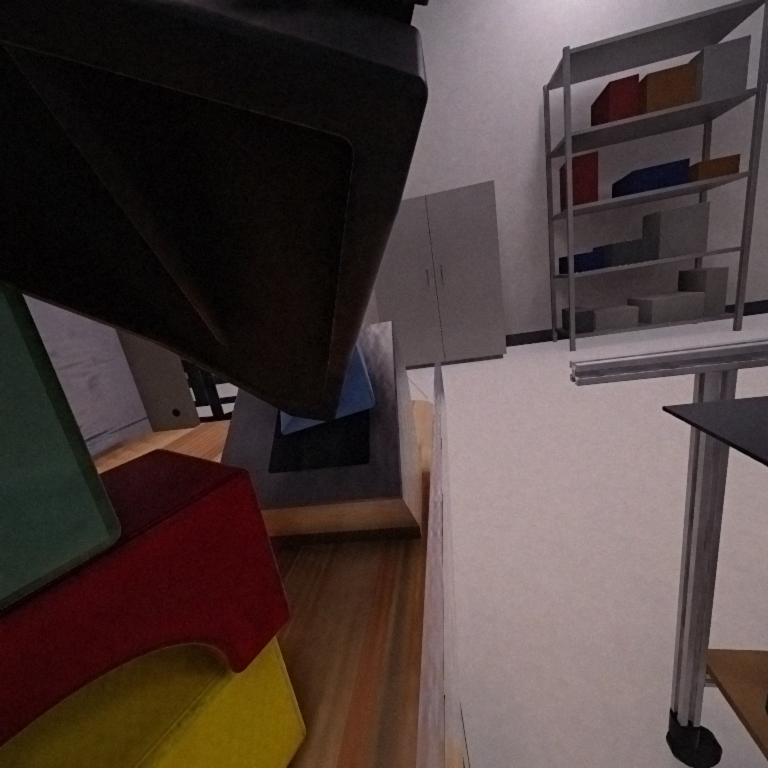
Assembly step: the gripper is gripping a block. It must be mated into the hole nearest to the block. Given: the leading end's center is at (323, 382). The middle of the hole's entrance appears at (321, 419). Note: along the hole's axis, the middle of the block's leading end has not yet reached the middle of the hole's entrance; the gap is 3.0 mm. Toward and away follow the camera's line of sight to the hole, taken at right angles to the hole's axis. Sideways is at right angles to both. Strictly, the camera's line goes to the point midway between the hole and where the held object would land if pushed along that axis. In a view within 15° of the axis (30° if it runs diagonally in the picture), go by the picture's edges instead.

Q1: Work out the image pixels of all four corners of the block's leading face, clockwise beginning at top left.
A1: (279, 362), (358, 337), (377, 407), (282, 436)
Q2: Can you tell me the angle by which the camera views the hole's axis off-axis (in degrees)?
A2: 35 degrees
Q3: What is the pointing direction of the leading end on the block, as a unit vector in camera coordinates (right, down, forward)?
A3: [0.19, 0.58, 0.79]
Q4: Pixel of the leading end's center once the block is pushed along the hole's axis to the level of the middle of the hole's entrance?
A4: (327, 387)
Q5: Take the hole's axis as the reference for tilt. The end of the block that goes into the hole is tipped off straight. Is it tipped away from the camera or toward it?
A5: toward
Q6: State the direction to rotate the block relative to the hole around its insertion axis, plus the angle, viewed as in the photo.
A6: clockwise, 12°
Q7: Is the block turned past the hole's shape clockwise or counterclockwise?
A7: counterclockwise
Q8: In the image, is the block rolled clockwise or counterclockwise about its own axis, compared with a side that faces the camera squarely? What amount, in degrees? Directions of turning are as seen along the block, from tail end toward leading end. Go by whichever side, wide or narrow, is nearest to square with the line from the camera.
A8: Clockwise, 16 degrees
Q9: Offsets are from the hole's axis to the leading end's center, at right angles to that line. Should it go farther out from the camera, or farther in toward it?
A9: Farther in toward the camera, 8.8 mm.
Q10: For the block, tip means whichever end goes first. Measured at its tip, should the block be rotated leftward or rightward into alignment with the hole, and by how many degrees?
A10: Rightward, 2°
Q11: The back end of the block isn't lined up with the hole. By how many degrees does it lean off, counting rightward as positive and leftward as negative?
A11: +2°
